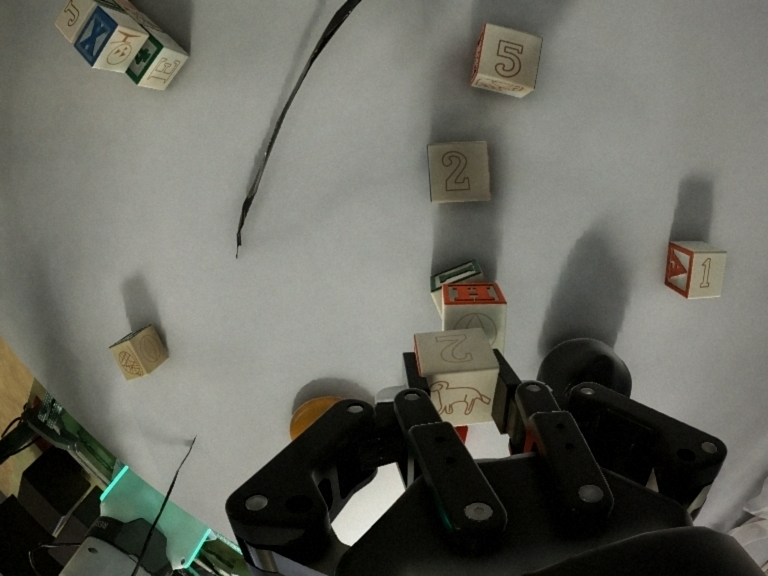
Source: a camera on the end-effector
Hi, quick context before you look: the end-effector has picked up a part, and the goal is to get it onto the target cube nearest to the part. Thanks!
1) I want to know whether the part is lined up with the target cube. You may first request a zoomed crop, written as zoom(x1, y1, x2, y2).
zoom(350, 260, 550, 460)
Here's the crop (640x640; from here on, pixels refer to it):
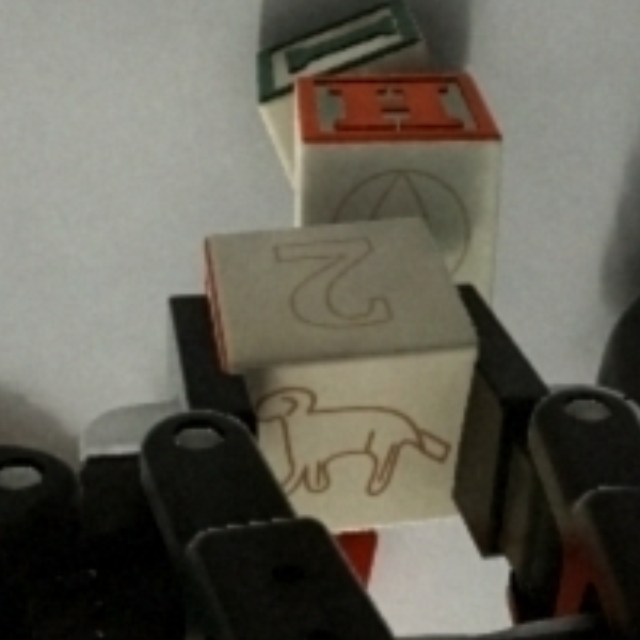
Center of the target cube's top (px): (400, 237)
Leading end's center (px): (313, 311)
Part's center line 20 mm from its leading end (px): (338, 397)
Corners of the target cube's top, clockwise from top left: (299, 139), (505, 135), (492, 326), (298, 331)
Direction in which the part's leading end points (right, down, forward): [-0.02, -0.40, 0.91]
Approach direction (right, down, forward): [0.11, -0.31, 0.94]
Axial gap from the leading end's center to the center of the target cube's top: 8.9 mm
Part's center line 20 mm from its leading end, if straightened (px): (319, 385)
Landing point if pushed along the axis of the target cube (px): (311, 283)
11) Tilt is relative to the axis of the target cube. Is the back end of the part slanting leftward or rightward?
It slants rightward.
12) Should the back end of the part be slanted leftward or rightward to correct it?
It should be slanted leftward.
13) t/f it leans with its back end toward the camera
false
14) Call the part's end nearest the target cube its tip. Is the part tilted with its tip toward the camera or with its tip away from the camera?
It's tilted 7.0° with its tip toward the camera.
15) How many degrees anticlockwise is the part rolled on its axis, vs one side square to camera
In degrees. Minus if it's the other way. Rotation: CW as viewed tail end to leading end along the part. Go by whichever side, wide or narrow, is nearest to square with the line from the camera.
-14.0
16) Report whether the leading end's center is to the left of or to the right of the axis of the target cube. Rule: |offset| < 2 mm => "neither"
Left
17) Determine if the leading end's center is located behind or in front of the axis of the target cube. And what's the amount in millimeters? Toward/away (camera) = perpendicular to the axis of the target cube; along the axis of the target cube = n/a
5.1 mm behind
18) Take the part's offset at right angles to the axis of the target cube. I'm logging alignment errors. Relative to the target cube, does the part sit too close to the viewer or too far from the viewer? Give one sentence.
It sits too far from the viewer.
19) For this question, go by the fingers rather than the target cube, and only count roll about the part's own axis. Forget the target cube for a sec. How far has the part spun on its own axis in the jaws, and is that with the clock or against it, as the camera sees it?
2.9 degrees against the clock
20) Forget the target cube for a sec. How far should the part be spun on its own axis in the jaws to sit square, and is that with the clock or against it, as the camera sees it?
2.9 degrees with the clock
